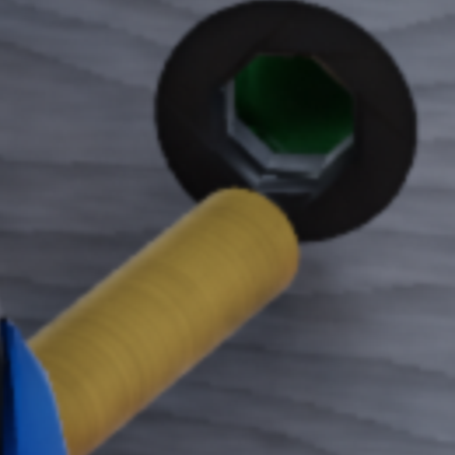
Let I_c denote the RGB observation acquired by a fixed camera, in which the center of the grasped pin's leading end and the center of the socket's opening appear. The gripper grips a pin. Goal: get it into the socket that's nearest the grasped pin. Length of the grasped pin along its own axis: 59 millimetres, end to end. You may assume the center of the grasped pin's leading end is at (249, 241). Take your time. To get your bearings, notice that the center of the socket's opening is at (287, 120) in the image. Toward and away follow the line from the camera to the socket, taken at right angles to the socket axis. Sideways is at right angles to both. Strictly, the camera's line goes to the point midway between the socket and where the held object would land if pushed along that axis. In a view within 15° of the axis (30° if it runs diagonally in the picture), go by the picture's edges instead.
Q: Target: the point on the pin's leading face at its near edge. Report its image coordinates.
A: (270, 195)
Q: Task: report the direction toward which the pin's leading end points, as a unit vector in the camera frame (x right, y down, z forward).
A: [0.38, -0.37, 0.84]
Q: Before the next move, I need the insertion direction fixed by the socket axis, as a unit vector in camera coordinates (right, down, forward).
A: [0.14, -0.42, 0.90]
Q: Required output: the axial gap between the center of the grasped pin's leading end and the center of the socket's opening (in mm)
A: 9.3
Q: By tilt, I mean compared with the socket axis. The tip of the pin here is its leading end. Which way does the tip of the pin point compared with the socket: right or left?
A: Right
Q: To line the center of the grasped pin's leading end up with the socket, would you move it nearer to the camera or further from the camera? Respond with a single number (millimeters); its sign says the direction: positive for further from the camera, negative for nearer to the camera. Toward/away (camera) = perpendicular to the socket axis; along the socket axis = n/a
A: -4.5
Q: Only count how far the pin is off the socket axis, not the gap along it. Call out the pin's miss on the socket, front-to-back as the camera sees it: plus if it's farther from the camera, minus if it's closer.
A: +4.5 mm
